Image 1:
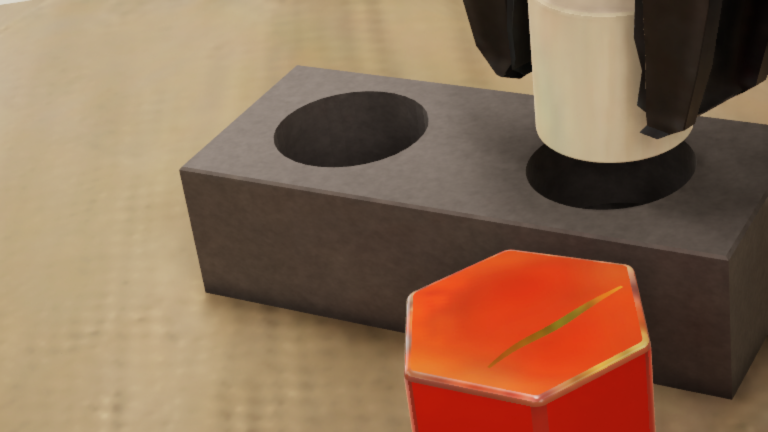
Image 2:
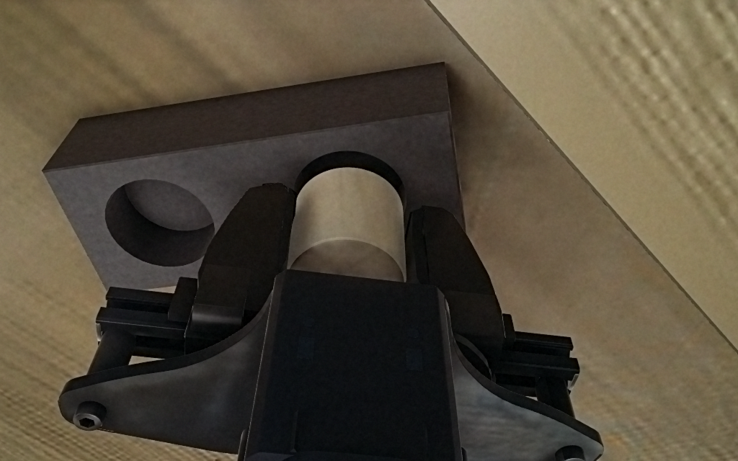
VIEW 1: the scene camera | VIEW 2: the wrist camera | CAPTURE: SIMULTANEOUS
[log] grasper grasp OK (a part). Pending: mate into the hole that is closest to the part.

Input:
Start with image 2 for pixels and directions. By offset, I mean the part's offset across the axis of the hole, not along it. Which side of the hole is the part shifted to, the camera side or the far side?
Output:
The camera side, 2 mm.

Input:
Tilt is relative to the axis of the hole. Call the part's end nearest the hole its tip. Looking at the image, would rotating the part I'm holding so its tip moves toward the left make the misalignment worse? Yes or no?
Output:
Yes

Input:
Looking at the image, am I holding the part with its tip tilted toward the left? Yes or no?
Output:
Yes

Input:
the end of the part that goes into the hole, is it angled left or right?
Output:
left
